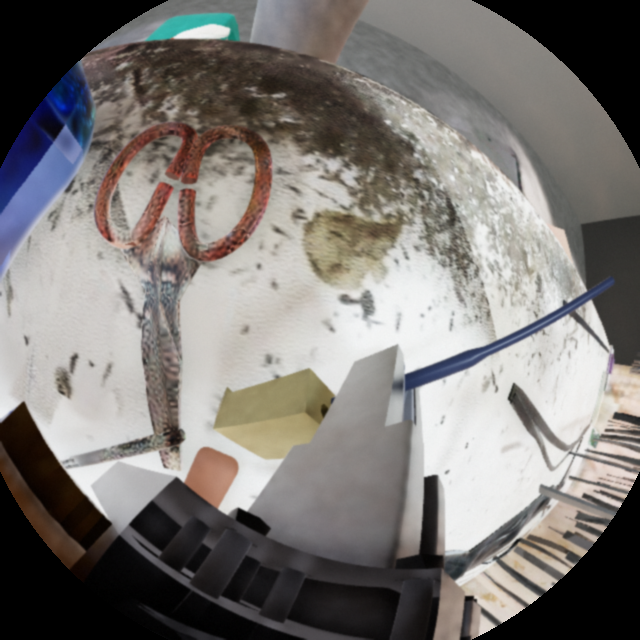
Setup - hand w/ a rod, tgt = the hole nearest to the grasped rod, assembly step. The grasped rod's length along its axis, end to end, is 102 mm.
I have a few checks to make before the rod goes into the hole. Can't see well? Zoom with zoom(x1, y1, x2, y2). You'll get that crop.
zoom(260, 370, 360, 470)
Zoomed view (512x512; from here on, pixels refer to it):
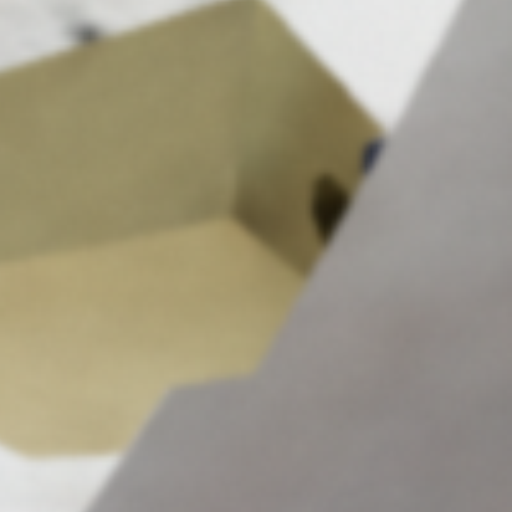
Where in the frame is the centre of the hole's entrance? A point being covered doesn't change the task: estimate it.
(334,217)
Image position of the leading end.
(383,174)
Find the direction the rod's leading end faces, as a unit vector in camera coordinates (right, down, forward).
[-0.80, 0.39, 0.45]
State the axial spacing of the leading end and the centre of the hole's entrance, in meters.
0.005 m
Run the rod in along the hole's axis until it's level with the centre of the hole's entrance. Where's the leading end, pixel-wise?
(313,192)
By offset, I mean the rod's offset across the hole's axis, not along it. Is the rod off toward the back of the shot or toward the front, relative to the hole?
Toward the front
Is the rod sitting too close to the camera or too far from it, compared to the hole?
Too close
